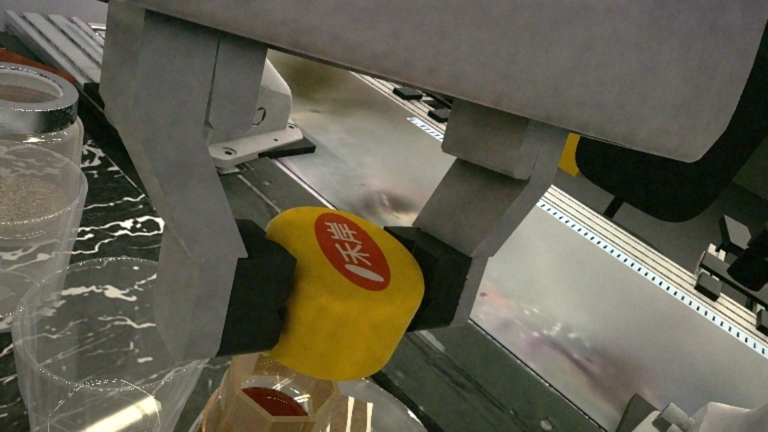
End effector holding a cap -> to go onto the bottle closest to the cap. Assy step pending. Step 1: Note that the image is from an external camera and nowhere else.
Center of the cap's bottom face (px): (319, 318)
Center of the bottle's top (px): (287, 374)
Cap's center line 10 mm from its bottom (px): (337, 278)
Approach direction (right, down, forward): [-0.37, 0.80, 0.48]
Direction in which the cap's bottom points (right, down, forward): [-0.39, 0.82, 0.41]
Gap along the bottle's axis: 24.6 mm
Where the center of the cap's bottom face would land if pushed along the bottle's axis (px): (284, 398)
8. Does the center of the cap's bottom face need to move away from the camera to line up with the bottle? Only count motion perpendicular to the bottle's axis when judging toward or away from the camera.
Yes
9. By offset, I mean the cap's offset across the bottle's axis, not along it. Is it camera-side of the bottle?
Yes.
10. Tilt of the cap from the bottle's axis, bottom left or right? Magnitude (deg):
Left, 1.2 deg
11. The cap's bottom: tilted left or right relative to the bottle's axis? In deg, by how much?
Left, 1.2 deg
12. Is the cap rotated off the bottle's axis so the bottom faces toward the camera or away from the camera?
Toward
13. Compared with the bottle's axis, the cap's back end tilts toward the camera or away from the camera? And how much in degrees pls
Away, 4.1 deg
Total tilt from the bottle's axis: 4.3 deg
